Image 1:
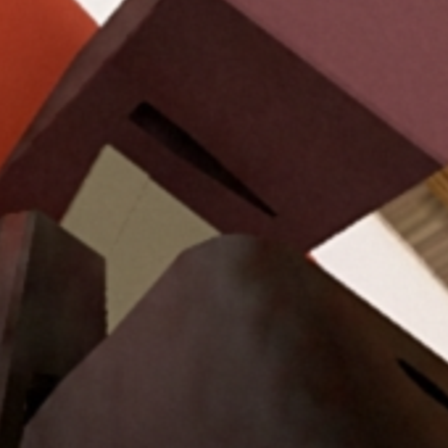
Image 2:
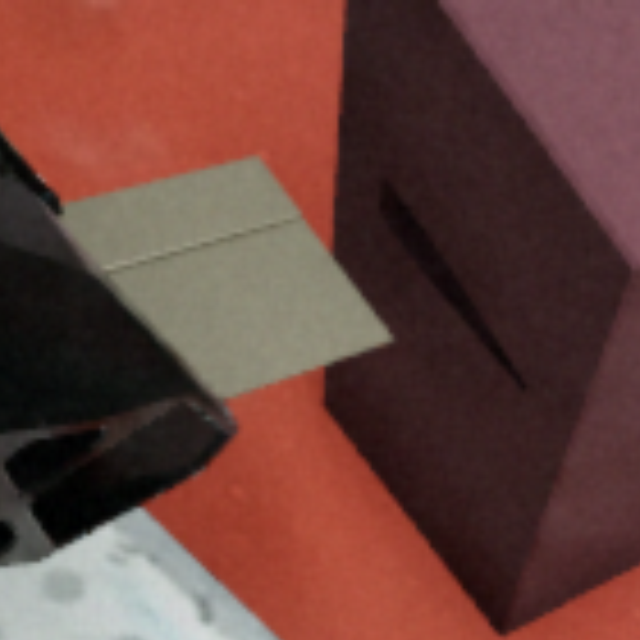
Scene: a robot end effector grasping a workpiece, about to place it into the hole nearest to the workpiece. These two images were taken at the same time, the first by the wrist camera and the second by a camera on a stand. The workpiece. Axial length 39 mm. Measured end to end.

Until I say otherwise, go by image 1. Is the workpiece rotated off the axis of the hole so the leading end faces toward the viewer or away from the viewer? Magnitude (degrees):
1° away
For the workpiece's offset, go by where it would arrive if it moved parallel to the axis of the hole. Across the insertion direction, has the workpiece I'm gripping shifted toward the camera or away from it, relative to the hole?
It has shifted toward the camera.
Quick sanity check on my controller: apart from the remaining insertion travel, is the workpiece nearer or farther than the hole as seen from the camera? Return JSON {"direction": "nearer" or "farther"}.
{"direction": "nearer"}
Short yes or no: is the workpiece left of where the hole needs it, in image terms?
Yes
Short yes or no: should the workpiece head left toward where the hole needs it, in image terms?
No
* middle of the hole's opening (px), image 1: (204, 162)
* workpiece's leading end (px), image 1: (169, 195)
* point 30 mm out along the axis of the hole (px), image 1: (109, 370)
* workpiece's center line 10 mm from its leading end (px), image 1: (136, 264)
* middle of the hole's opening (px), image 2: (454, 292)
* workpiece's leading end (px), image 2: (326, 250)
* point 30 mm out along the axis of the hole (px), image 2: (165, 394)
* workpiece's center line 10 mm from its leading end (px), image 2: (223, 281)
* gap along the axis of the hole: 11.7 mm
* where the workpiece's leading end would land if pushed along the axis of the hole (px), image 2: (436, 216)
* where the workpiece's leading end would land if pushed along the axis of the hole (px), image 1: (203, 124)
